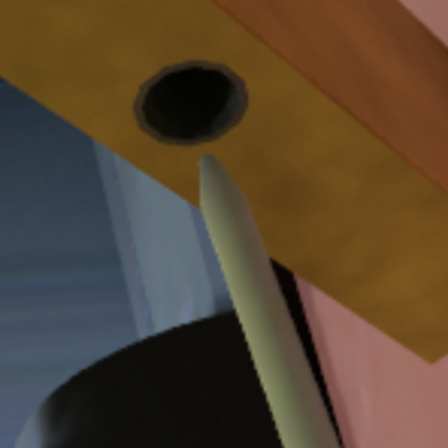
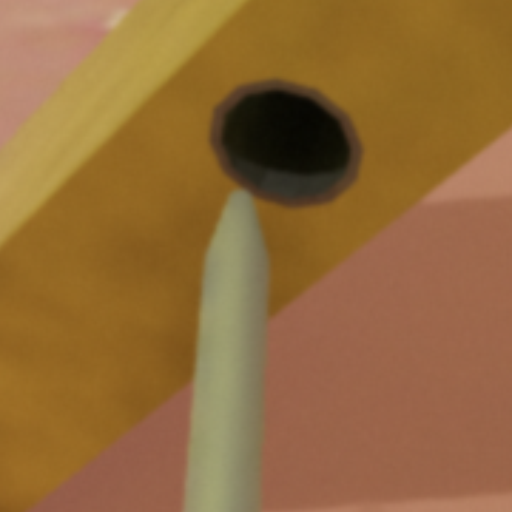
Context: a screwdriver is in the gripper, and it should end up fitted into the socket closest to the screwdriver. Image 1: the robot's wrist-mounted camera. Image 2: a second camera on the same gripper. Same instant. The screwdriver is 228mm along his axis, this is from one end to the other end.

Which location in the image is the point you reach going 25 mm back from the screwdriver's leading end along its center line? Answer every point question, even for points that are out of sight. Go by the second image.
(224, 463)
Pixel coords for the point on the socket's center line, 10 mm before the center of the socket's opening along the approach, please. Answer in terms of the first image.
(214, 182)
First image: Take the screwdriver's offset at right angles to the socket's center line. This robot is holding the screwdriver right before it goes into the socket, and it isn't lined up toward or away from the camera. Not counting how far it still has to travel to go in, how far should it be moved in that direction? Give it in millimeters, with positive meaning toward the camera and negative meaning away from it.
+1.8 mm
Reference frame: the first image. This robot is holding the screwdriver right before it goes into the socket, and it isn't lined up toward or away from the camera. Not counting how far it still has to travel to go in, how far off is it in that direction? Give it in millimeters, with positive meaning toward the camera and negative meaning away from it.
-1.8 mm
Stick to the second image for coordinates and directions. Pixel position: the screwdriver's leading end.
(240, 198)
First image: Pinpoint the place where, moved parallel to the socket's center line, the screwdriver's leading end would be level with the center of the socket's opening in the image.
(195, 117)
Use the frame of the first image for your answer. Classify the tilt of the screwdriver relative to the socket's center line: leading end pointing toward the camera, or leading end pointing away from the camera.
away
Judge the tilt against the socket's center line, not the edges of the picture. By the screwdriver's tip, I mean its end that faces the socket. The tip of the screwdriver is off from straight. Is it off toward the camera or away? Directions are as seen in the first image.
away
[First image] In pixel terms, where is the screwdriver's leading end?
(207, 160)
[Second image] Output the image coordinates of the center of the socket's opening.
(285, 145)
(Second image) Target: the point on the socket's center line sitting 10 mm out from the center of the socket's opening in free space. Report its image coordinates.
(247, 236)
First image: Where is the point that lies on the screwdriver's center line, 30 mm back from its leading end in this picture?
(280, 360)
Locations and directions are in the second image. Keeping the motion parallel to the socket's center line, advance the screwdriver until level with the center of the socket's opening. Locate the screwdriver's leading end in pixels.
(262, 149)
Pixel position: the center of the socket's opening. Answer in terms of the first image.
(191, 104)
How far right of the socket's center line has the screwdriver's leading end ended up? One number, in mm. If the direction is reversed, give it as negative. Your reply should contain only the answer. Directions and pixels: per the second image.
-1.3
